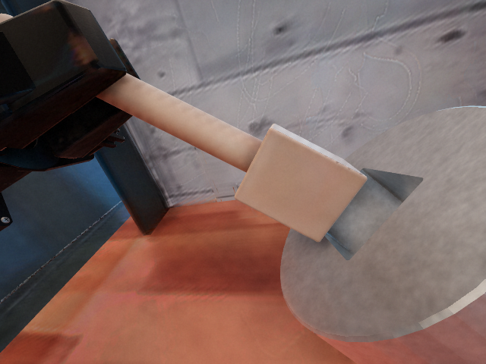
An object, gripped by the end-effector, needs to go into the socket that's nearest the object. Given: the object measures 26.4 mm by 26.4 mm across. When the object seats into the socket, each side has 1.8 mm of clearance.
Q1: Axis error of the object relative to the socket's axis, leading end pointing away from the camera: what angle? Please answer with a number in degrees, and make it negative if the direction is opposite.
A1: -3
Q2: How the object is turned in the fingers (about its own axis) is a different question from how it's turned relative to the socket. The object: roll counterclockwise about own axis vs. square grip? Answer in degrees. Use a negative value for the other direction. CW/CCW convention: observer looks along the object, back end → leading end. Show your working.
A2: Across its leading end, its midline runs from (313, 224) to (355, 167)
Square in the fingers, that would run from (316, 228) to (350, 166)
So it's rolled about 18° clockwise
So: -18
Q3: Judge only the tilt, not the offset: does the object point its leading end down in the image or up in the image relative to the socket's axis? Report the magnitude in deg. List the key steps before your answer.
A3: Leading end at (333, 197)
50 mm back along its center line: (214, 136)
If it were straight, that would be at (225, 113)
The difference has a component of 25.7 px down in the image
At about 2.77 px/mm, that's 25.7 / 2.77 = 9.3 mm
Its back end leans asin(9.3 / 50) = 11° that way, so its leading end points up in the image
So: Up, 11 deg
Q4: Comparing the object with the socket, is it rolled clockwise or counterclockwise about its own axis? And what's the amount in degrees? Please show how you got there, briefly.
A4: Across its leading end, its midline runs from (313, 224) to (355, 167)
Matched to the socket, that would run from (315, 227) to (352, 166)
So it's rolled about 13° clockwise
So: Clockwise, 13 deg
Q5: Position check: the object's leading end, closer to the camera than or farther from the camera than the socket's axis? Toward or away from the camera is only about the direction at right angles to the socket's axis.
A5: Farther
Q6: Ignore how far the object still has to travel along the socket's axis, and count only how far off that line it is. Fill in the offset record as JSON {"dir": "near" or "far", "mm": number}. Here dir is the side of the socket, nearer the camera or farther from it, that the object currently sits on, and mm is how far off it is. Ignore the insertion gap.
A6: {"dir": "far", "mm": 6.7}
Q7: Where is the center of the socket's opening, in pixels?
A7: (356, 206)
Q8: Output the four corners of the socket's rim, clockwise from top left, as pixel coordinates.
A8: (362, 167), (425, 178), (347, 261), (314, 224)
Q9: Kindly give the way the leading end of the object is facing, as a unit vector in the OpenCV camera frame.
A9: [0.89, 0.46, -0.01]
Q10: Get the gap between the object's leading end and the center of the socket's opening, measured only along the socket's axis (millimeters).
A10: 5.0 mm
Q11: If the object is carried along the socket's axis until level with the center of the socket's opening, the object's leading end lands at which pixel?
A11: (343, 205)
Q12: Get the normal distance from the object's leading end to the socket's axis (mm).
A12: 7.2 mm
